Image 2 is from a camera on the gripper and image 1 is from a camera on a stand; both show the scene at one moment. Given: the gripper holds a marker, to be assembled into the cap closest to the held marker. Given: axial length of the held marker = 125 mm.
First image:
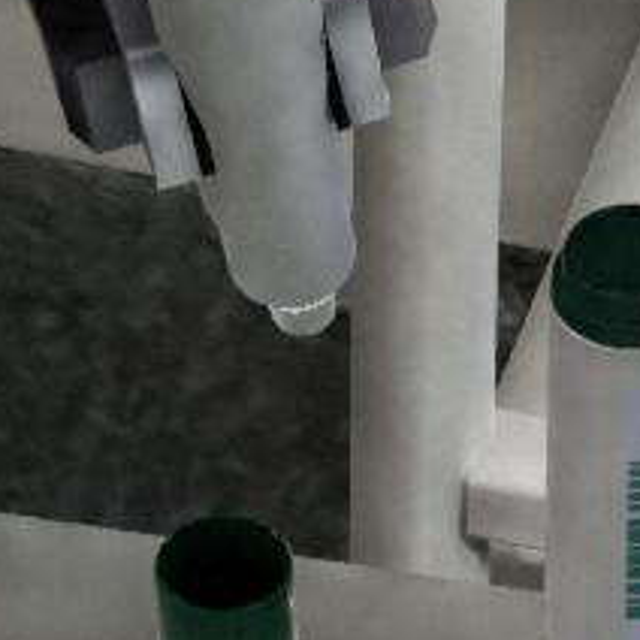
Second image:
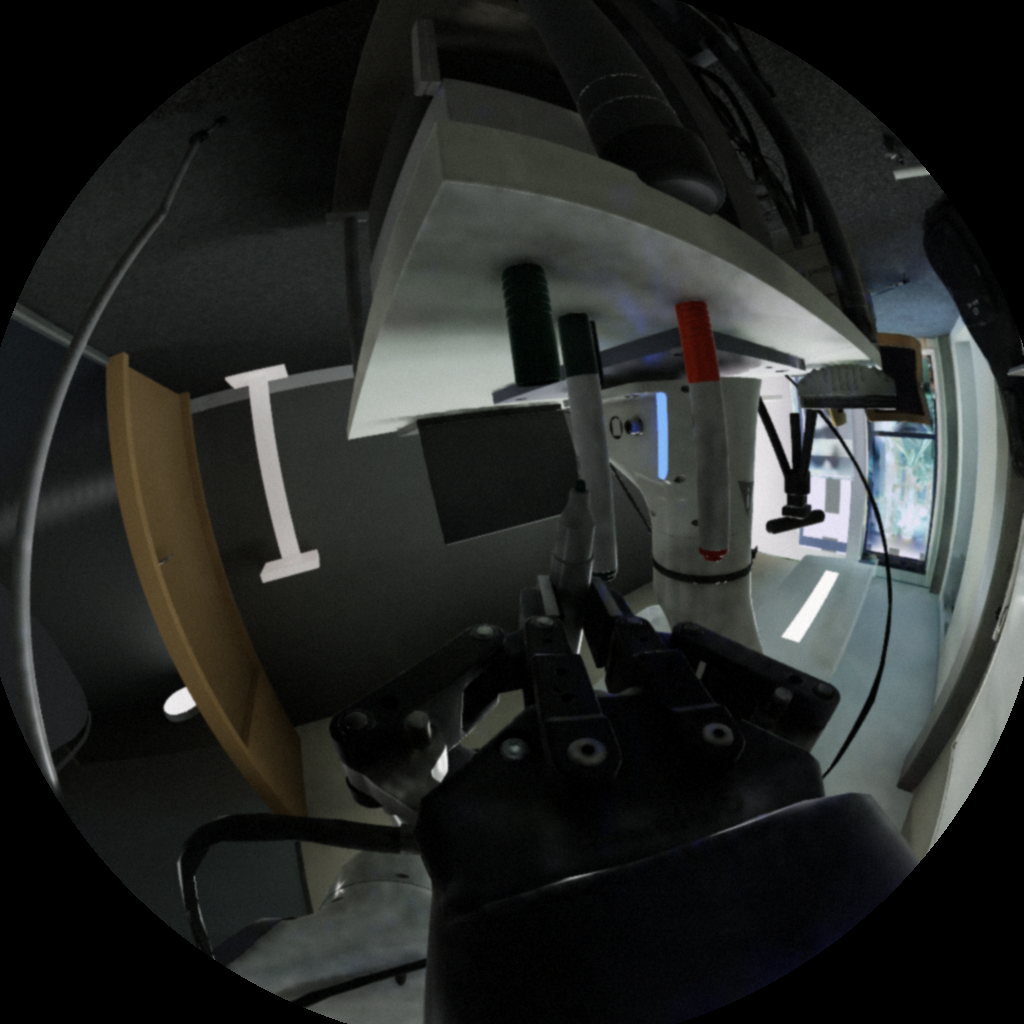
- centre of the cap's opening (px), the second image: [539, 382]
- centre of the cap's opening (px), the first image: [223, 564]
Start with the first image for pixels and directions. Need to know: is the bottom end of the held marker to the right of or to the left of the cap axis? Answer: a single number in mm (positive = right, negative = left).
10
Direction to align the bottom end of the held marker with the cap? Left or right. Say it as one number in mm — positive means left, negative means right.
10
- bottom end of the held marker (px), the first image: [308, 328]
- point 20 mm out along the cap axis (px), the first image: [222, 440]
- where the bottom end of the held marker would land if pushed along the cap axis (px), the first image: [309, 552]
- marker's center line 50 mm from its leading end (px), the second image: [568, 595]
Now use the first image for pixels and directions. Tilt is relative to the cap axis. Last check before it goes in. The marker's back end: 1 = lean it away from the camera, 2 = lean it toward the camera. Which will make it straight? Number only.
1
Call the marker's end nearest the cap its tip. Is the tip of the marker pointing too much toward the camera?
No
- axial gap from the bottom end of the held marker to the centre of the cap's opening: 36 mm
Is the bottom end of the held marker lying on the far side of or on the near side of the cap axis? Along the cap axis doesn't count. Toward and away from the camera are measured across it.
far side
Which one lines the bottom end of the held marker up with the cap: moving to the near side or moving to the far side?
near side
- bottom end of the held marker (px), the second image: [581, 479]
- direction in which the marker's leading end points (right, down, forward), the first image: [0.12, 0.56, 0.82]
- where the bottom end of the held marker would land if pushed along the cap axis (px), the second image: [567, 379]
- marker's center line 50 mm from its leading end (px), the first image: [255, 81]
